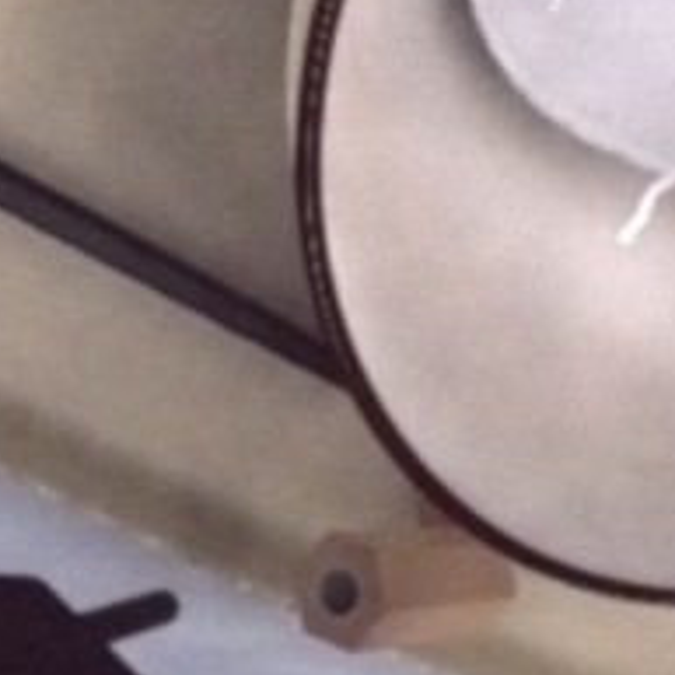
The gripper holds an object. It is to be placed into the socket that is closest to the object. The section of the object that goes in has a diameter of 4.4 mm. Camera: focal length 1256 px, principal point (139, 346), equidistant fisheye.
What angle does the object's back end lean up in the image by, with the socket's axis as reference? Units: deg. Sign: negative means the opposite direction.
-9

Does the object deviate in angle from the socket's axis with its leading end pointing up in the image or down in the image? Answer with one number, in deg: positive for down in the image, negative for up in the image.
-9

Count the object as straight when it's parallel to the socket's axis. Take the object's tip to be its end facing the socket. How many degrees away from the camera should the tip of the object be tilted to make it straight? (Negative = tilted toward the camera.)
-7°

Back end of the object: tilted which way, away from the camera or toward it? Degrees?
Toward the camera, 7°
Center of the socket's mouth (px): (338, 592)
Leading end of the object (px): (168, 604)
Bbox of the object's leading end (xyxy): [153, 586, 184, 622]
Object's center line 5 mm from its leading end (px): (143, 613)
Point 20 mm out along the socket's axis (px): (242, 600)
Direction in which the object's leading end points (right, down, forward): [0.60, -0.03, 0.80]
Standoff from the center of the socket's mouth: 33.1 mm
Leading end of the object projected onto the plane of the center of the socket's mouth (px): (338, 591)
